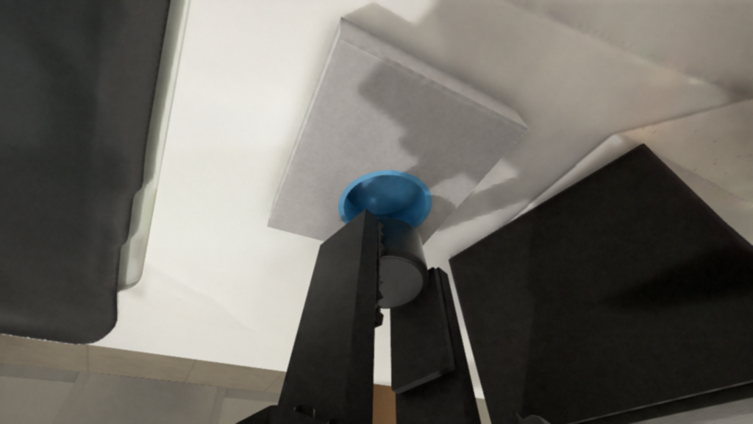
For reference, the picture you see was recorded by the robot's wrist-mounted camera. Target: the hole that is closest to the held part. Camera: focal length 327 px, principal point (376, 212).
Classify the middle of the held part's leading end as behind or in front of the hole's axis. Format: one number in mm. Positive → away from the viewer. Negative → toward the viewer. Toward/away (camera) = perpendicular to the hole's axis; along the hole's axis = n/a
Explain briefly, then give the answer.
Leading end at (384, 246), hole at (385, 207)
Gap along the axis ≈ 7.2 mm
Pushed straight in, it lands at (383, 235)
Its miss has a component of 27.0 px away from the viewer
Scale that way ≈ 1.48 px/mm
Offset = 27.0 / 1.48 = 18.2 mm
Answer: +18.2
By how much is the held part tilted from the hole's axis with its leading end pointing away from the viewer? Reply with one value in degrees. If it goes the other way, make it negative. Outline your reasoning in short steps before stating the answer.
If it were straight, the held part would be seen about 51° from end-on
It's seen about 41° from end-on
Its back end leans 51 - 41 = 10° toward the viewer, so its leading end points away from the viewer
Answer: +10
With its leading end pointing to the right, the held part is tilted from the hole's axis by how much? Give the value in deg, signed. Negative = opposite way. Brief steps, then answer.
Leading end at (384, 246)
20 mm back along its center line: (387, 278)
If it were straight, that would be at (388, 283)
The difference has a component of 0.6 px to the left
At about 2.39 px/mm, that's 0.6 / 2.39 = 0.3 mm
Its back end leans asin(0.3 / 20) = 1° that way, so its leading end points to the right
Answer: +1
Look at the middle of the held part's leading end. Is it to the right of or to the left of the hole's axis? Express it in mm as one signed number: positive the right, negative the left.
-2.0
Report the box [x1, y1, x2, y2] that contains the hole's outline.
[343, 174, 426, 234]
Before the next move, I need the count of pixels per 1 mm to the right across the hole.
2.3
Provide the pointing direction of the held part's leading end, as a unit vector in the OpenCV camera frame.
[-0.03, -0.57, 0.82]
